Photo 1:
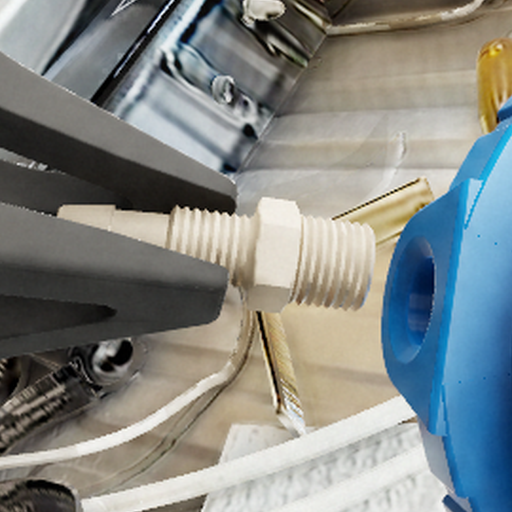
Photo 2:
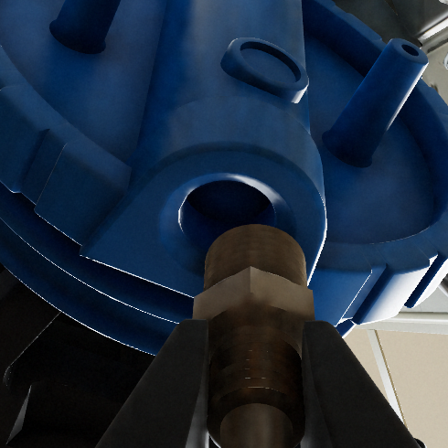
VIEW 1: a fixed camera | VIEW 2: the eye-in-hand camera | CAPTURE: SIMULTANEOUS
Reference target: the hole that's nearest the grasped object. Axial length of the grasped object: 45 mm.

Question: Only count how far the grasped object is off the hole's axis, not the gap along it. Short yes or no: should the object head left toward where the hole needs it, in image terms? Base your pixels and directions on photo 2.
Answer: Yes

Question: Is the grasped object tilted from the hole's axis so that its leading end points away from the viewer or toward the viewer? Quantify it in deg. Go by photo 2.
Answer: Away, 2.6 degrees

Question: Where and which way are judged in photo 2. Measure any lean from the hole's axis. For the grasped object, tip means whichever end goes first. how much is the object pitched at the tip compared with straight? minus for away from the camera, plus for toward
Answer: -2.6°

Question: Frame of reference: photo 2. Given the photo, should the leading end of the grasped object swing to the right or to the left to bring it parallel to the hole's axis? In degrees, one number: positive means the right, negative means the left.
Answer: 0.7

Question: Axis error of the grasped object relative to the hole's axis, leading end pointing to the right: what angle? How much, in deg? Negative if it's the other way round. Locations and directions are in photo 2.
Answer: -0.7

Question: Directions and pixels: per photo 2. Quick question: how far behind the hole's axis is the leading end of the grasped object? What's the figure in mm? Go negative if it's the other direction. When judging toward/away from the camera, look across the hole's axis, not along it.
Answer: -0.2
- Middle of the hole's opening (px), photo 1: (410, 299)
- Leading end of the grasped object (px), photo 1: (364, 268)
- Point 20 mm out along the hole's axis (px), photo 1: (278, 281)
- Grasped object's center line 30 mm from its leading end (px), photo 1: (161, 240)
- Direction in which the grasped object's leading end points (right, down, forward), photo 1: [0.98, 0.13, 0.15]
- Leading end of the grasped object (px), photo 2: (255, 262)
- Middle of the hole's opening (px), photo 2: (226, 228)
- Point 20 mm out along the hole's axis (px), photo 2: (221, 329)
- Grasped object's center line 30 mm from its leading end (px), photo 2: (256, 435)
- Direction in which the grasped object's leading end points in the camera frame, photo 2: [0.03, -0.47, 0.88]
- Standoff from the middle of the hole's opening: 7.2 mm
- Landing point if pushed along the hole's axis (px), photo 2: (255, 228)
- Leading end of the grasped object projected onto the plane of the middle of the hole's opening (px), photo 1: (409, 274)
